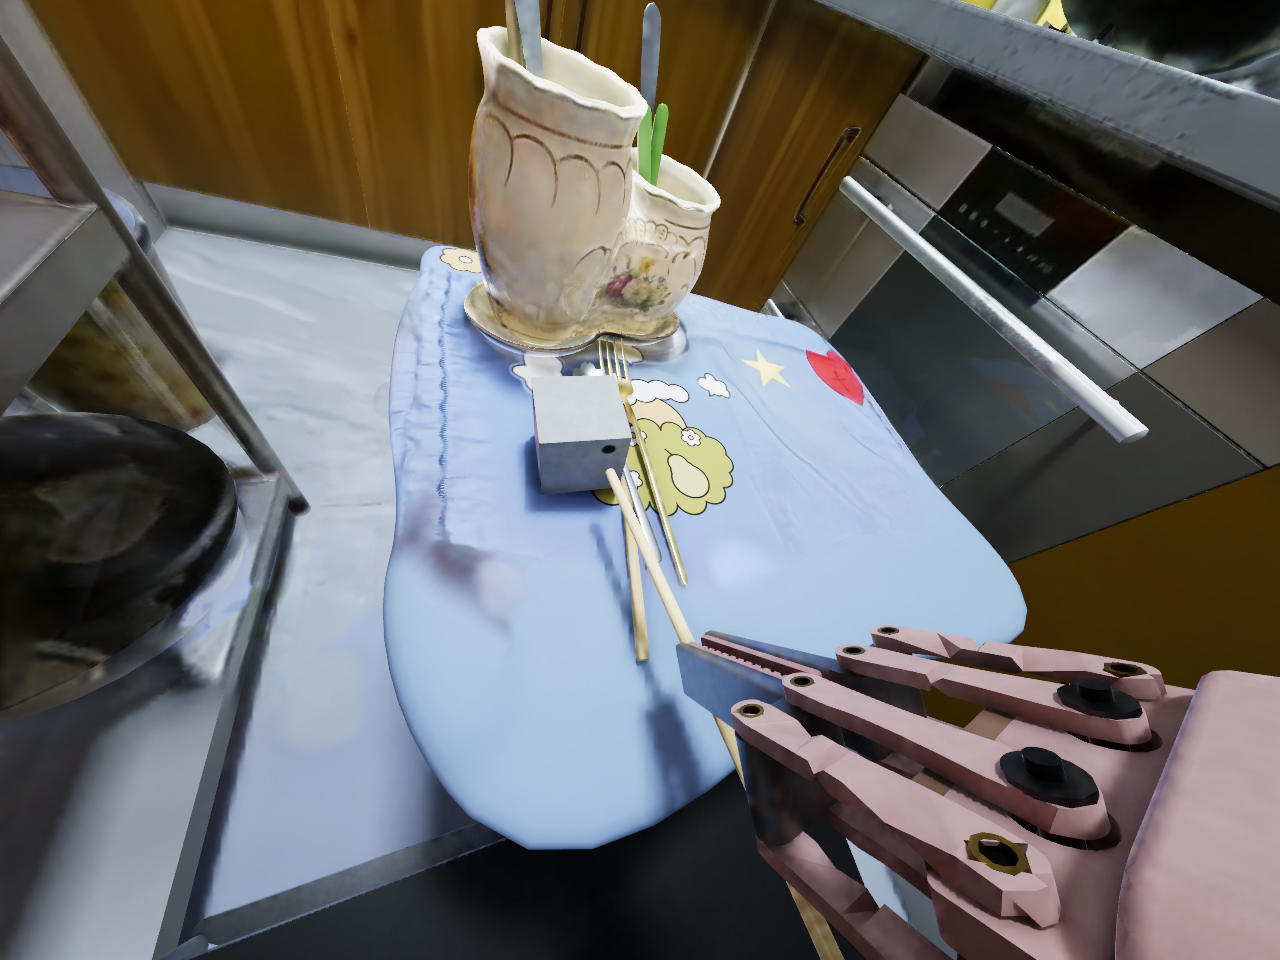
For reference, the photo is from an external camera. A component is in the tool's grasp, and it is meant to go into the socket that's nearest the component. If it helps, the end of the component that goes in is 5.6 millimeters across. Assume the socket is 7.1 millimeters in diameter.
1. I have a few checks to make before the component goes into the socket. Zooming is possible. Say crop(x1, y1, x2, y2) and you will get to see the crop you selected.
crop(550, 420, 650, 520)
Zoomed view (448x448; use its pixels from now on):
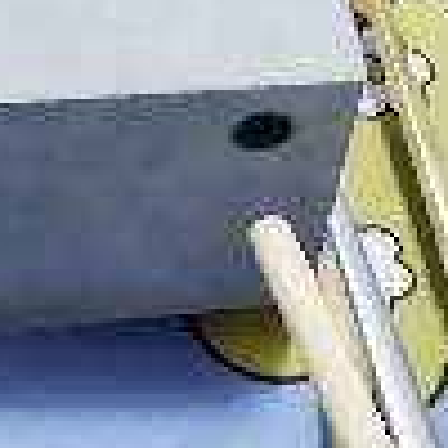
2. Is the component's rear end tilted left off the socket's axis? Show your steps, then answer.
Leading end at (265, 227)
20 mm back along its center line: (324, 356)
If it were straight, that would be at (297, 364)
The difference has a component of 28.7 px right
At about 8.41 px/mm, that's 28.7 / 8.41 = 3.4 mm
Its rear end leans asin(3.4 / 20) = 10° that way, so its leading end points left
=> no
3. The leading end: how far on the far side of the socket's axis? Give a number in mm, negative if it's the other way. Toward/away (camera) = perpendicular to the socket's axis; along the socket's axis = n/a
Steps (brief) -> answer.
Leading end at (265, 227), socket at (262, 131)
Gap along the axis ≈ 10.2 mm
Pushed straight in, it lands at (250, 161)
Its miss has a component of 26.4 px away from the camera
Scale that way ≈ 4.64 px/mm
Offset = 26.4 / 4.64 = 5.7 mm
=> 5.7
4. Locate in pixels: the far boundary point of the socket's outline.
(266, 148)
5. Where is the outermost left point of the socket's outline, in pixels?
(234, 138)
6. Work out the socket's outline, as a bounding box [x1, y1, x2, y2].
[234, 113, 290, 149]
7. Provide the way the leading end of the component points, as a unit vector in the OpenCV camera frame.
[-0.39, -0.78, 0.48]
